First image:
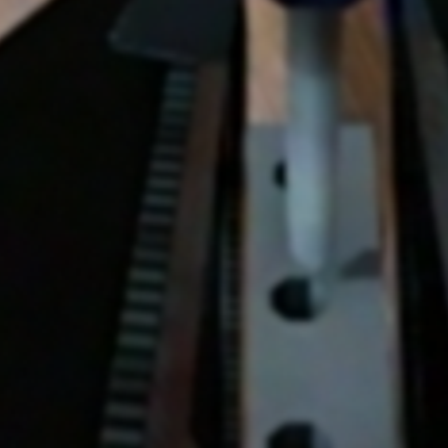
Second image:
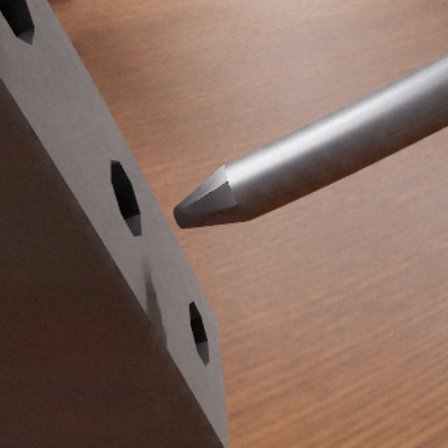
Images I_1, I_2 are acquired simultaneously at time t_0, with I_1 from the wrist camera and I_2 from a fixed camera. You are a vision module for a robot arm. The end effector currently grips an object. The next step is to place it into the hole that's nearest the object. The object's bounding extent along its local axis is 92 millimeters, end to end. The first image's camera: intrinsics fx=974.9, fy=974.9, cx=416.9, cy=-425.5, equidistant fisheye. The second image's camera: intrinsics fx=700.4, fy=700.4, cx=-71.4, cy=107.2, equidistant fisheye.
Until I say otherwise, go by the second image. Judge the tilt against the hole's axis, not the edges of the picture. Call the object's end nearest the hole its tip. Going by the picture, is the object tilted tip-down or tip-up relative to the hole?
tip-down

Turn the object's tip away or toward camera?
toward

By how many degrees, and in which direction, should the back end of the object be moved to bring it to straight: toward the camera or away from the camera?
4°, away from the camera

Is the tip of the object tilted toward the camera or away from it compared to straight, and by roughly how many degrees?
Away from the camera, 4°

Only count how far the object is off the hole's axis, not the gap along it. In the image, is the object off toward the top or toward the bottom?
Bottom
